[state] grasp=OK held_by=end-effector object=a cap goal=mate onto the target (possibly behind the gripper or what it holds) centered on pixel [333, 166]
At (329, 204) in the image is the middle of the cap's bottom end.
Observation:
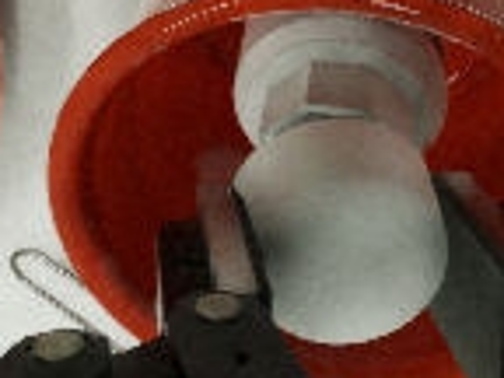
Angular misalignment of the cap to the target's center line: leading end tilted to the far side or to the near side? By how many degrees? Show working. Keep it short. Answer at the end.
Leading end at (329, 204)
10 mm back along its center line: (342, 246)
If it were straight, that would be at (324, 251)
The difference has a component of 5.4 px to the near side
At about 4.82 px/mm, that's 5.4 / 4.82 = 1.1 mm
Its tail end leans asin(1.1 / 10) = 6° that way, so its leading end points to the far side
Final answer: Far side, 6°
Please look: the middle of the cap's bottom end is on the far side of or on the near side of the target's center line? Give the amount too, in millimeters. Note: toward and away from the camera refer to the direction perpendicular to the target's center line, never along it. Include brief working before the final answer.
Leading end at (329, 204), target at (333, 166)
Gap along the axis ≈ 10.8 mm
Pushed straight on, it lands at (333, 159)
Its miss has a component of 7.3 px to the near side
Scale that way ≈ 4.61 px/mm
Offset = 7.3 / 4.61 = 1.6 mm
Final answer: Near side, 1.6 mm
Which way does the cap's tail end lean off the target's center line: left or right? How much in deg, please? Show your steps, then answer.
Leading end at (329, 204)
10 mm back along its center line: (342, 246)
If it were straight, that would be at (324, 251)
The difference has a component of 16.9 px right
At about 6.88 px/mm, that's 16.9 / 6.88 = 2.5 mm
Its tail end leans asin(2.5 / 10) = 14° that way, so its leading end points left
Final answer: Right, 14°
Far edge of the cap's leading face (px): (324, 284)
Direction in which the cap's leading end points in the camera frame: [-0.06, -0.46, 0.88]
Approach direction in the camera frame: [0.19, -0.56, 0.81]
